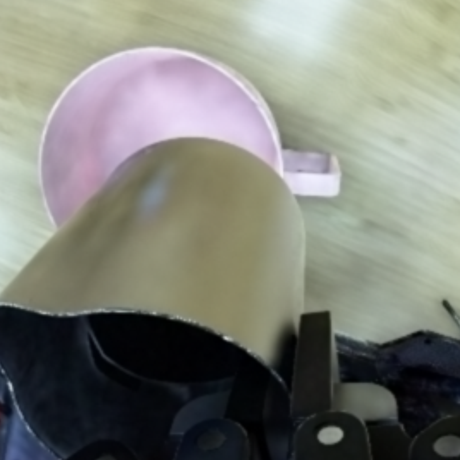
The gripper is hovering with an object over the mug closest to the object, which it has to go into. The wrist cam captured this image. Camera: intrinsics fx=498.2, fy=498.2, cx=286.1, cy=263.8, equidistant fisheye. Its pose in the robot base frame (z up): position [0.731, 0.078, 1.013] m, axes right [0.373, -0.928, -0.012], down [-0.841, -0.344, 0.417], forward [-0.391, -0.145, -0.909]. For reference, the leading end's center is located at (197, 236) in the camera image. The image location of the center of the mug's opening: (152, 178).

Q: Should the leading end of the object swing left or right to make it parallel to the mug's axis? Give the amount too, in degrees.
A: 1° right
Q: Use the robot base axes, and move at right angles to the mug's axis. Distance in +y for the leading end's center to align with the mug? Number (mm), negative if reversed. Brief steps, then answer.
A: Move right ≈ -33.3 mm, along [0.37, -0.93, 0.00]
Move down in the image ≈ -4.9 mm, along [-0.93, -0.37, 0.00]
y: -33.3 × -0.93 + -4.9 × -0.37 = 32.8 mm
Answer: 32.8
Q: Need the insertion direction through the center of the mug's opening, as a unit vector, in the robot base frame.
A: [0.00, 0.00, -1.00]
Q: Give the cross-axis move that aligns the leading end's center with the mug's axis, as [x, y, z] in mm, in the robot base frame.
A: [-7.9, 32.7, 0.0]
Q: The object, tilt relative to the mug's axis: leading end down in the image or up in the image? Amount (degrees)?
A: 9° up
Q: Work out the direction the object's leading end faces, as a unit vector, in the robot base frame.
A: [0.13, 0.08, -0.99]
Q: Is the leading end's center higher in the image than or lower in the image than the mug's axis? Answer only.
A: lower
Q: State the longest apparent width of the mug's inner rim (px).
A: 245
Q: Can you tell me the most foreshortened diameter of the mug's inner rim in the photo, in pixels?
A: 231
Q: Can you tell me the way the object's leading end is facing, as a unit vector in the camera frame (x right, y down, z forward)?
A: [-0.01, -0.55, 0.84]
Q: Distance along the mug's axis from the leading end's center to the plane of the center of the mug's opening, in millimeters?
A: 63.3 mm
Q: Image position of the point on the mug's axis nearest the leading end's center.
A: (108, 224)
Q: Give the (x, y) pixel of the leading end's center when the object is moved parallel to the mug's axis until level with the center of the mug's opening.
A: (221, 187)
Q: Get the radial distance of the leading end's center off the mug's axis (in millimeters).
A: 33.7
